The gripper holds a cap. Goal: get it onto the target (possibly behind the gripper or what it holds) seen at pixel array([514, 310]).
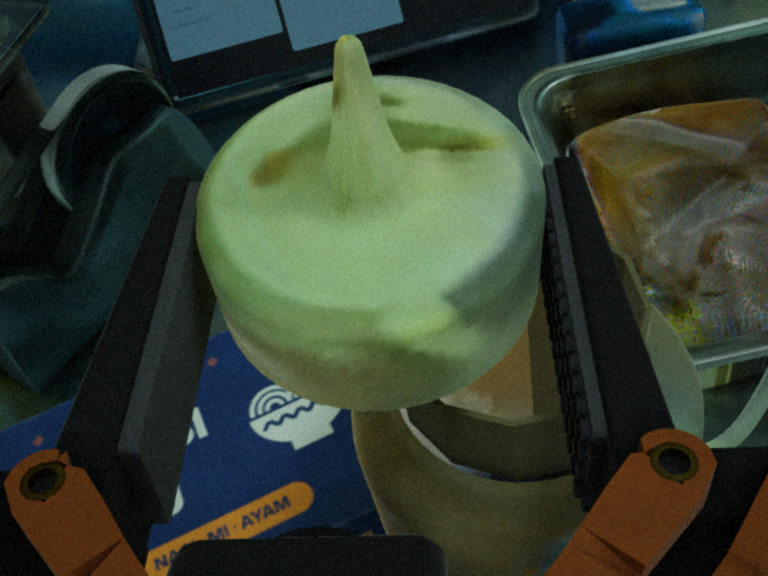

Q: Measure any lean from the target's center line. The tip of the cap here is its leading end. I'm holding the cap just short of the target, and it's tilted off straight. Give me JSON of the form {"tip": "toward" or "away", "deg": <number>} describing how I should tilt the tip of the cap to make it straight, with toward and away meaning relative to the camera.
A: {"tip": "toward", "deg": 3}
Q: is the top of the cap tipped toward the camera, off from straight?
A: yes
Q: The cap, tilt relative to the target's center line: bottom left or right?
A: left
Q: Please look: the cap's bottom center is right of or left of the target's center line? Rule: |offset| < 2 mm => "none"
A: left
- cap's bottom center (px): (379,274)
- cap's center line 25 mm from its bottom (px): (368,191)
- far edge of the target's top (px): (493,215)
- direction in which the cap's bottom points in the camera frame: [0.08, 0.59, 0.80]
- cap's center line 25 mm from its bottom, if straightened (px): (357,187)
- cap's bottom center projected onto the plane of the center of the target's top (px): (393,330)
